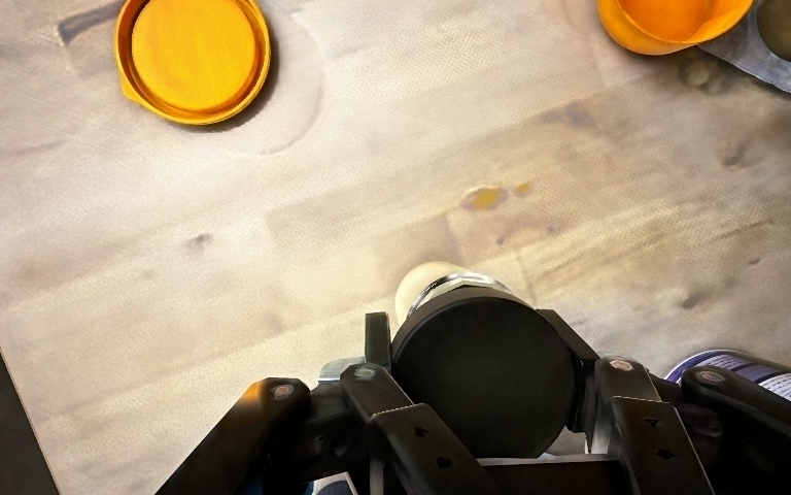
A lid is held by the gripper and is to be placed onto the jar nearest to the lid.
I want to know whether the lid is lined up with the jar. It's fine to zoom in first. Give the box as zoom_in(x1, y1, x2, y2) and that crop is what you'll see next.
zoom_in(290, 150, 620, 480)
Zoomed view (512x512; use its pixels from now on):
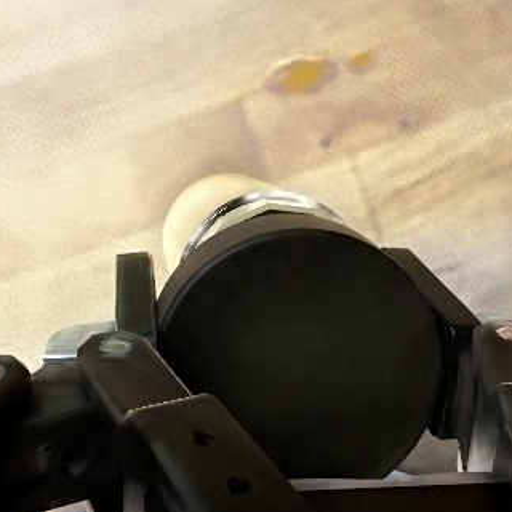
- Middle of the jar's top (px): (281, 297)
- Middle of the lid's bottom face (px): (283, 346)
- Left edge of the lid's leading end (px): (146, 348)
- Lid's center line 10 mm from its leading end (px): (295, 368)
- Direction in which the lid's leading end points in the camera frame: [-0.05, -0.13, 0.99]
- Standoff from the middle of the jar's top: 37.5 mm
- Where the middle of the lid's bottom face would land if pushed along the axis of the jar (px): (252, 299)
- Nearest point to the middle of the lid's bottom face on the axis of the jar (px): (319, 343)
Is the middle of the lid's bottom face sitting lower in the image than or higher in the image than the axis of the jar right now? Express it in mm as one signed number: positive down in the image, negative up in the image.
0.5
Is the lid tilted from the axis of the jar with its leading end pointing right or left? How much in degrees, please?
Left, 1°
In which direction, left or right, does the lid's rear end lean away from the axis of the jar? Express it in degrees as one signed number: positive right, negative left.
1
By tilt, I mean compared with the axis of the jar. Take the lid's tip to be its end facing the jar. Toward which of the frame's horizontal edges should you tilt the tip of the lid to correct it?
Toward the bottom edge
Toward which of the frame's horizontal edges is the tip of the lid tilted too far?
Toward the top edge
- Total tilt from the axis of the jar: 5°
